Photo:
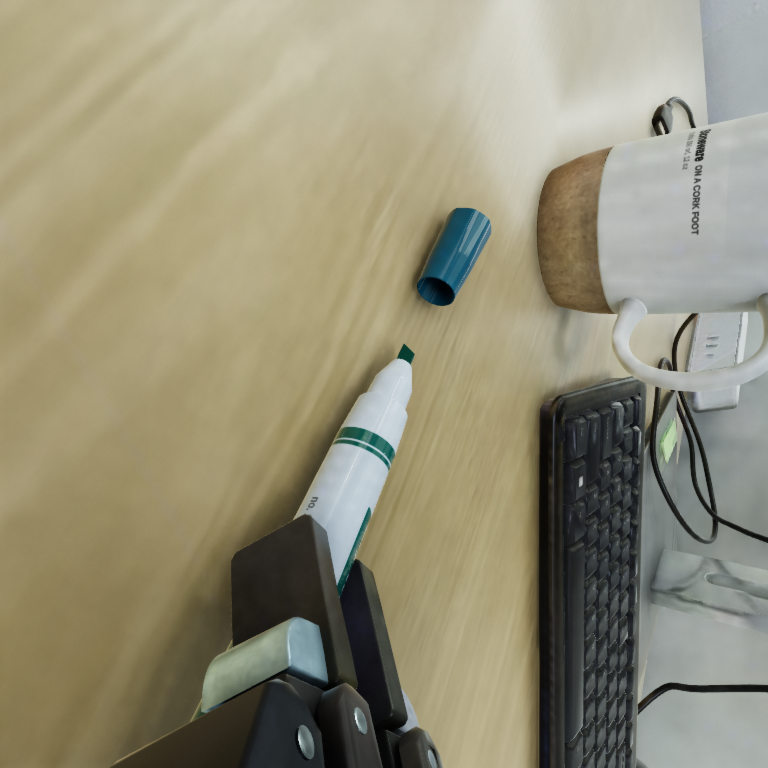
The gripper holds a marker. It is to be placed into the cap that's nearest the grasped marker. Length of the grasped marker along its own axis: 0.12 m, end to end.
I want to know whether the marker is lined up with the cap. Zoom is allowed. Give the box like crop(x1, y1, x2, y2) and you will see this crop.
crop(310, 240, 540, 470)
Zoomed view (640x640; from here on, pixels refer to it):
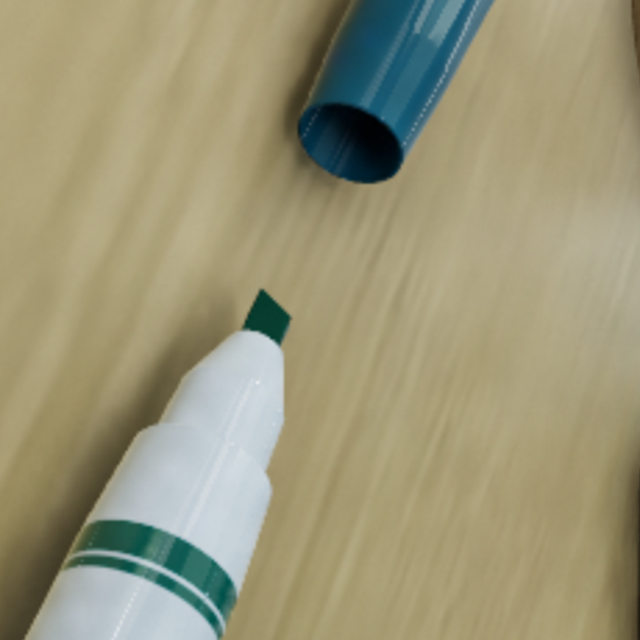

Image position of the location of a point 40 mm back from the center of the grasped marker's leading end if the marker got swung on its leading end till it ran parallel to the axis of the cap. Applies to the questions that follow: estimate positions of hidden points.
(120,595)

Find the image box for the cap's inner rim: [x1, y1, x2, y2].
[300, 104, 400, 181]

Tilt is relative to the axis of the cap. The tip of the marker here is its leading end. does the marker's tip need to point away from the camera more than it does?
no

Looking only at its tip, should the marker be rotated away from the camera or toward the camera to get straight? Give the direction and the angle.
Toward the camera, 4.7°

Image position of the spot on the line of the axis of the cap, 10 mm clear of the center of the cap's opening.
(320,202)

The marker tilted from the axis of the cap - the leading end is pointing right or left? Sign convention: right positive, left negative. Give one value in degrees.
-1.8

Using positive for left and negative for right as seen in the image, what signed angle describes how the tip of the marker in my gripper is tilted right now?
1.8°

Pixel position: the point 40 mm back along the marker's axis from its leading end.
(137,589)

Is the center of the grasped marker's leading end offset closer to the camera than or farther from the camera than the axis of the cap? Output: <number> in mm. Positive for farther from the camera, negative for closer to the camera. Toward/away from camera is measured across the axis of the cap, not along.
-0.6

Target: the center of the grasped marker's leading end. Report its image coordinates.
(270,297)

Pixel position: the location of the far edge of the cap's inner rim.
(334,174)

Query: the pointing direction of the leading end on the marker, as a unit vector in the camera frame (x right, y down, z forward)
[0.35, -0.76, 0.55]

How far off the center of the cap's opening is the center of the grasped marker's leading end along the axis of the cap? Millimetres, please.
25.6 mm

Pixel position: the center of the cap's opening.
(349,143)

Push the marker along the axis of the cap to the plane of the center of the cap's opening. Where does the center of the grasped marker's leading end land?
(349,140)

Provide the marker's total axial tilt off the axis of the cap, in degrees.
5.0°
